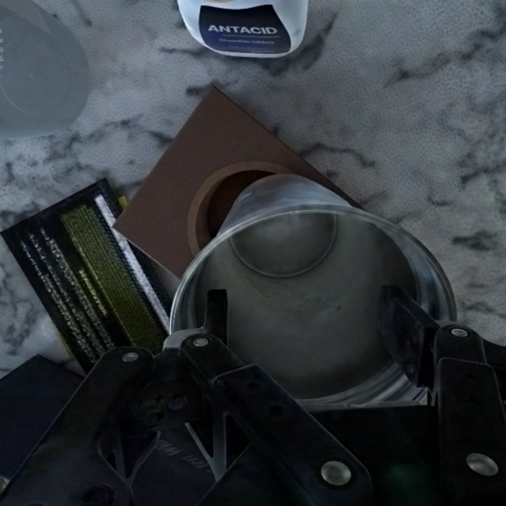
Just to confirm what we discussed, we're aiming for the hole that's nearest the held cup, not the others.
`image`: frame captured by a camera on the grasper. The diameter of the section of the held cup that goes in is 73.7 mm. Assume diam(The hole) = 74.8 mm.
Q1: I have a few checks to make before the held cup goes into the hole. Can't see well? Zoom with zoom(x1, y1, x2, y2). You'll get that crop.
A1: zoom(120, 110, 430, 420)
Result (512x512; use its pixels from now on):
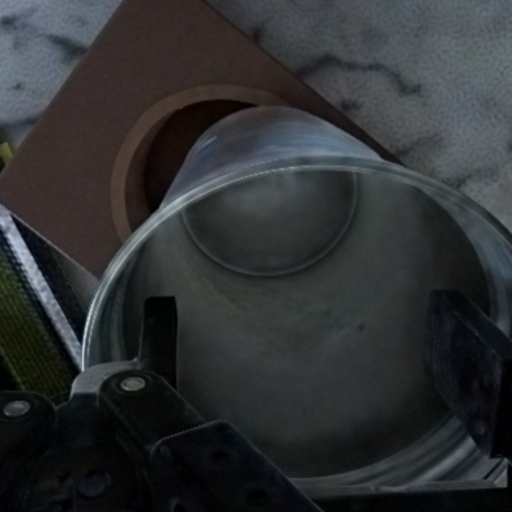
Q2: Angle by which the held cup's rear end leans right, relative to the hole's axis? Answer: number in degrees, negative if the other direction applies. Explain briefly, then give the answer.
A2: Leading end at x=269, y=191
50 mm back along its center line: x=283, y=246
If it were straight, that would be at x=266, y=220
The difference has a component of 17.1 px right
At about 3.4 px/mm, that's 17.1 / 3.4 = 5.0 mm
Its rear end leans asin(5.0 / 50) = 6° that way, so its leading end points left
Answer: +6
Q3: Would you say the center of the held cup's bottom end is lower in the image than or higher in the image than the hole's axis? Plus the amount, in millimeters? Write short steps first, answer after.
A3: Leading end at x=269, y=191, hole at x=222, y=199
Gap along the axis ≈ 7.3 mm
Pushed straight in, it lands at x=269, y=188
Its miss has a component of 11.7 px up in the image
Scale that way ≈ 2.65 px/mm
Offset = 11.7 / 2.65 = 4.4 mm
Answer: 4.4 mm higher
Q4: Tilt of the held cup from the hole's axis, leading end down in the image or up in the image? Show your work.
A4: Leading end at x=269, y=191
50 mm back along its center line: x=283, y=246
If it were straight, that would be at x=266, y=220
The difference has a component of 26.6 px down in the image
At about 3.3 px/mm, that's 26.6 / 3.3 = 8.1 mm
Its rear end leans asin(8.1 / 50) = 9° that way, so its leading end points up in the image
Answer: Up
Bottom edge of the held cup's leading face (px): x=266, y=270
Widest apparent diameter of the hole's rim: 200 px
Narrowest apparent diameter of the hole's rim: 193 px
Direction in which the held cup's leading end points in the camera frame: [-0.02, -0.39, 0.92]
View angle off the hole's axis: 11°
